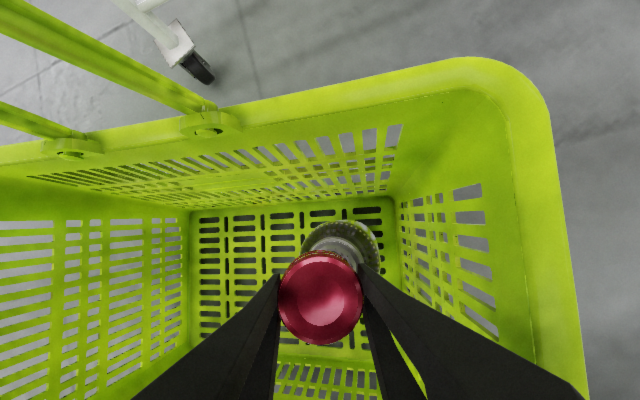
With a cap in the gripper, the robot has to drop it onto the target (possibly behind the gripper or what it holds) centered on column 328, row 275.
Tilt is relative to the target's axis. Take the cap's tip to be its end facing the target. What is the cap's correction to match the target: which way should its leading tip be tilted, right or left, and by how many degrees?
Right, 15 degrees
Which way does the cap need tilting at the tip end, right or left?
Right
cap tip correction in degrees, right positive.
15
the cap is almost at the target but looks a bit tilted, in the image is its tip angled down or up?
its tip is angled down.
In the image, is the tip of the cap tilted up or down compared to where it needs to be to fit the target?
down
